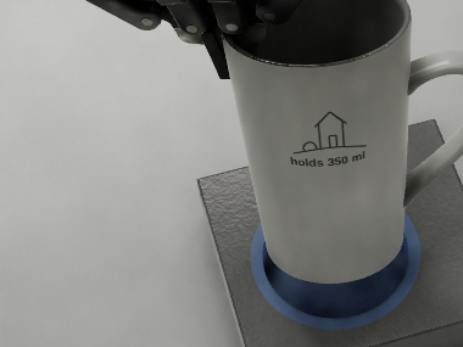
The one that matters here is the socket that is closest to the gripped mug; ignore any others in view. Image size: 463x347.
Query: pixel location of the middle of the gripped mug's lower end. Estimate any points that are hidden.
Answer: (335, 238)
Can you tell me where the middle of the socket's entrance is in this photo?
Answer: (335, 253)
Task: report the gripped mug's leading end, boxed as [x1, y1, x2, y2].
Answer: [266, 197, 403, 284]
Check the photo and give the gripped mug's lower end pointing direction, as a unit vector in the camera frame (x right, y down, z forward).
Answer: [0.04, 0.77, 0.64]
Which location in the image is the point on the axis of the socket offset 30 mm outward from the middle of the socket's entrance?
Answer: (334, 223)
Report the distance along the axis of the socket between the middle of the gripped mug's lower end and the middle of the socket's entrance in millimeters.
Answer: 14.8 mm
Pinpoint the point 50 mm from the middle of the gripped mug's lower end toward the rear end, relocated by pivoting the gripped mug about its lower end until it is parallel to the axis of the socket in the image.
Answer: (332, 185)
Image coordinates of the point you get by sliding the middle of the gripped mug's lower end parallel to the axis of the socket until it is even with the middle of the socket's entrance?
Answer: (335, 253)
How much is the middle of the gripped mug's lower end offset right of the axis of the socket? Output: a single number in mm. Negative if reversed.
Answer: 0.0
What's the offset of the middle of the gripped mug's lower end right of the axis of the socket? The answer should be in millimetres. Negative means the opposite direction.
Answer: 0.0
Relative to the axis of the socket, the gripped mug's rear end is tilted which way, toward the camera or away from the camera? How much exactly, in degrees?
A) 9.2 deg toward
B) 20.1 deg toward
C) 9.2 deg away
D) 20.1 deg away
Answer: D
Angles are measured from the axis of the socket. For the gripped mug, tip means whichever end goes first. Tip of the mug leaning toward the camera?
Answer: Yes
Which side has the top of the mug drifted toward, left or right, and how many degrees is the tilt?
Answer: Left, 1.9°
